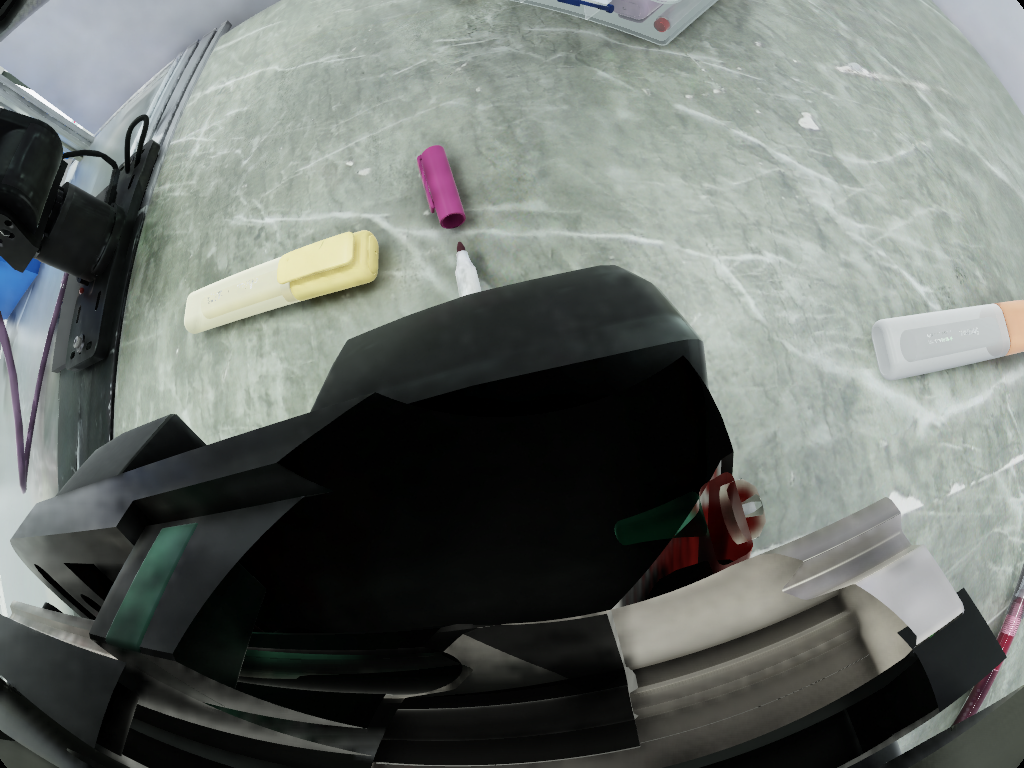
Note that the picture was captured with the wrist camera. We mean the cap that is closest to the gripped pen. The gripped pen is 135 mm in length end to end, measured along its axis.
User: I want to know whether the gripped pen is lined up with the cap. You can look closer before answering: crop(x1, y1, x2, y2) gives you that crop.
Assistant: crop(390, 190, 520, 320)
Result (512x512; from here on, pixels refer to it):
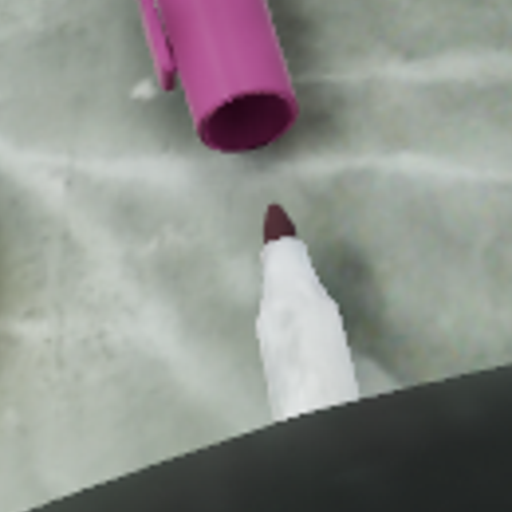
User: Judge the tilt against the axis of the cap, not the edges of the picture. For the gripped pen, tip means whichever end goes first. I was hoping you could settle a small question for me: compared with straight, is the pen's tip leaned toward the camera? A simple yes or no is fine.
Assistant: No
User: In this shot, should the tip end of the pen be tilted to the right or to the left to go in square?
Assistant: It should be tilted to the left.
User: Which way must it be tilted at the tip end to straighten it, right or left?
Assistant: left
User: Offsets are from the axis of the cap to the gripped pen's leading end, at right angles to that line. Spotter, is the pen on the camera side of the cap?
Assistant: Yes
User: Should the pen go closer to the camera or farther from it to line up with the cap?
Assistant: Farther
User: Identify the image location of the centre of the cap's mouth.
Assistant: (248, 121)
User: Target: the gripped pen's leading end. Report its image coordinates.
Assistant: (273, 205)
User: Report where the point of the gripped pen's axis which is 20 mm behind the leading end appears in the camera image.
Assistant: (309, 374)
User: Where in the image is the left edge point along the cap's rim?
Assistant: (205, 135)
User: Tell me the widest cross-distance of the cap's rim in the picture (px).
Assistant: 90 px
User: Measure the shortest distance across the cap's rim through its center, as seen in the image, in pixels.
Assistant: 51 px
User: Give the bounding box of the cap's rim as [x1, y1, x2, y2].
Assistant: [205, 93, 292, 149]
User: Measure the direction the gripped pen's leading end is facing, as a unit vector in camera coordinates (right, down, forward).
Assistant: [-0.22, -0.93, 0.28]
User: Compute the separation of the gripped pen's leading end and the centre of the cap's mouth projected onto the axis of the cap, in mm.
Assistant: 13 mm
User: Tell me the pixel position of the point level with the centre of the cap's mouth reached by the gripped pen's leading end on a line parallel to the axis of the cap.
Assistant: (242, 105)
